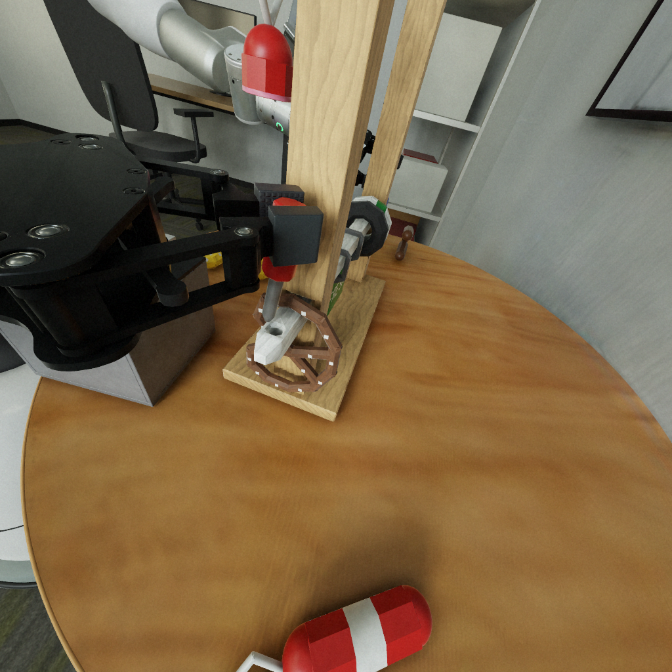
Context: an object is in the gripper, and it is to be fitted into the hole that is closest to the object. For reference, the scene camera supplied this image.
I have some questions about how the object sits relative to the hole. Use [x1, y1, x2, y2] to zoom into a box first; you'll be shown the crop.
[200, 250, 300, 350]
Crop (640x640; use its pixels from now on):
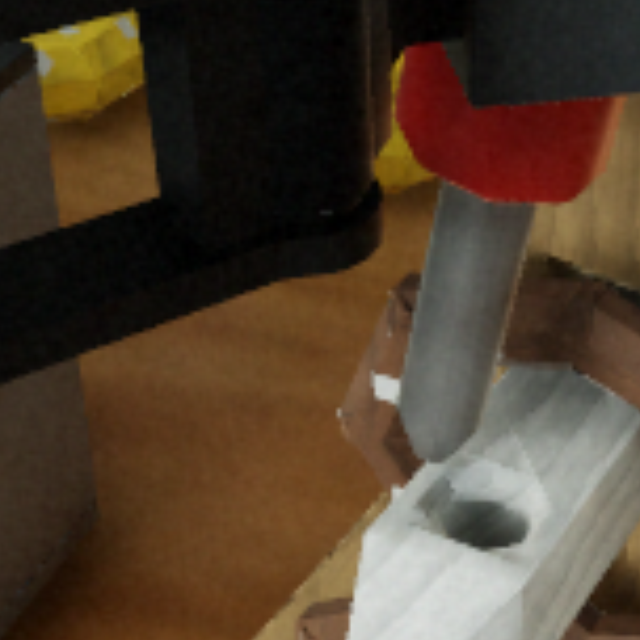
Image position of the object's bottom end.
(431, 454)
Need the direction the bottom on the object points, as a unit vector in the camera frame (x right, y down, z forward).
[-0.32, 0.71, 0.62]
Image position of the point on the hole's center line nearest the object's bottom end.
(489, 471)
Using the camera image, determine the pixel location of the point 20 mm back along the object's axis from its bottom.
(480, 237)
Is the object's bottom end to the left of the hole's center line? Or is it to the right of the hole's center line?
left
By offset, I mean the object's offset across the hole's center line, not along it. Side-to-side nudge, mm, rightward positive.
4 mm
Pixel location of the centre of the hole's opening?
(487, 505)
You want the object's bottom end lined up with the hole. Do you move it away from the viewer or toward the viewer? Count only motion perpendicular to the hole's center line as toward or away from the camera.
toward
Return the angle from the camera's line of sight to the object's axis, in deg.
50
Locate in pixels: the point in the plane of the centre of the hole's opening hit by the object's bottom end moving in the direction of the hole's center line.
(429, 489)
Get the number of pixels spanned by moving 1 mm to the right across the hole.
13.3
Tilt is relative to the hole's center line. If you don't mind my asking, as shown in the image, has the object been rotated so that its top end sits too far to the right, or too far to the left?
Its top end sits 8° too far to the right.
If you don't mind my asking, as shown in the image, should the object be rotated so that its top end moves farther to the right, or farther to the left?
Its top end should move 8° farther to the left.
